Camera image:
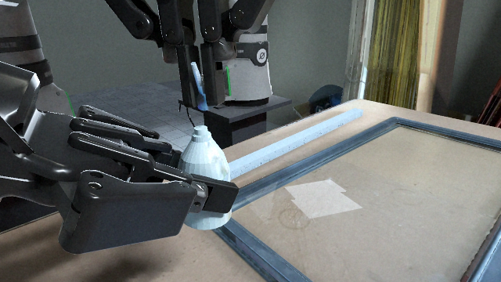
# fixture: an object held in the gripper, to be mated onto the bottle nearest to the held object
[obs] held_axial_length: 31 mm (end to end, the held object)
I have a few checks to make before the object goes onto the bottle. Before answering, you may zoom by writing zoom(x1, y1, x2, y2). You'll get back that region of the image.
zoom(160, 40, 280, 160)
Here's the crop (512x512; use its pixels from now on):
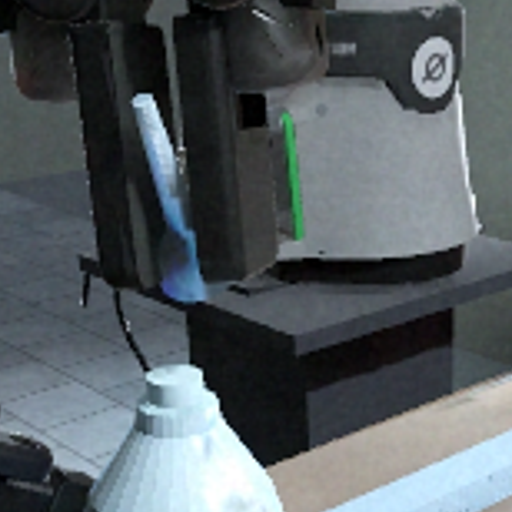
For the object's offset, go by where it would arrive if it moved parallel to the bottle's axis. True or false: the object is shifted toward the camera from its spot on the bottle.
False
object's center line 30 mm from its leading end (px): (146, 109)
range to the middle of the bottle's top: 19.8 cm
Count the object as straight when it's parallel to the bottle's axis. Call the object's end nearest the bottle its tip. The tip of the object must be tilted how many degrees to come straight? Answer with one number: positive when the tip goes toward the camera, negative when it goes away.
+22°
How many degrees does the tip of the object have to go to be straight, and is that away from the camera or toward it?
22°, toward the camera
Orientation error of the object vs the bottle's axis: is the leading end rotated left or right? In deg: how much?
right, 11 deg
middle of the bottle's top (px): (174, 375)
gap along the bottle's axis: 0.015 m
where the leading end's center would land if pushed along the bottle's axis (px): (206, 363)
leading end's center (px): (200, 274)
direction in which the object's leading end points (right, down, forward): [0.14, 0.67, 0.73]
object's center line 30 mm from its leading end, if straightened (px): (185, 77)
